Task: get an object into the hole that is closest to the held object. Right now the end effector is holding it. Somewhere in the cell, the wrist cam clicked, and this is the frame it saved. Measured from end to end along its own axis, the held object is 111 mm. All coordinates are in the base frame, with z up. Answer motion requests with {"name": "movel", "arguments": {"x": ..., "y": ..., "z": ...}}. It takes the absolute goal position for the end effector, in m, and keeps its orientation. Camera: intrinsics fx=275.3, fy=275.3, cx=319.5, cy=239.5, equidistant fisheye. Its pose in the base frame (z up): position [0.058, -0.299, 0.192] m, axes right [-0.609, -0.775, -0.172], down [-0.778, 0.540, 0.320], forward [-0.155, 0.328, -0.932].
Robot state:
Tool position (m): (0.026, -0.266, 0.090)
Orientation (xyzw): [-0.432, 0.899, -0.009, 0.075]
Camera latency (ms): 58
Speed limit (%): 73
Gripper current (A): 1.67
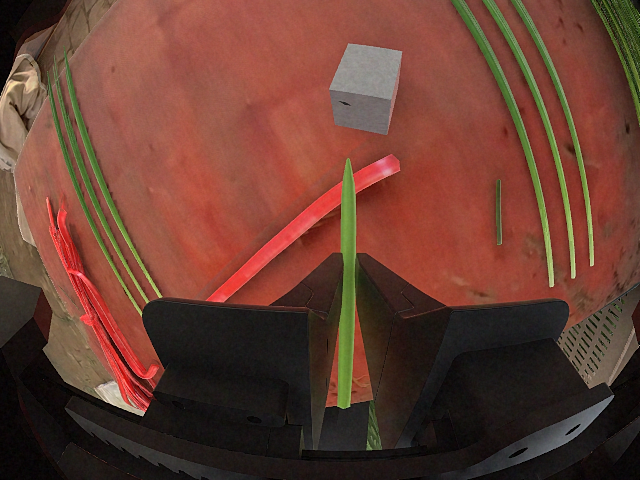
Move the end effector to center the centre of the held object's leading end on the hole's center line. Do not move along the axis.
{"name": "movel", "arguments": {"x": 0.035, "y": -0.264, "z": 0.096}}
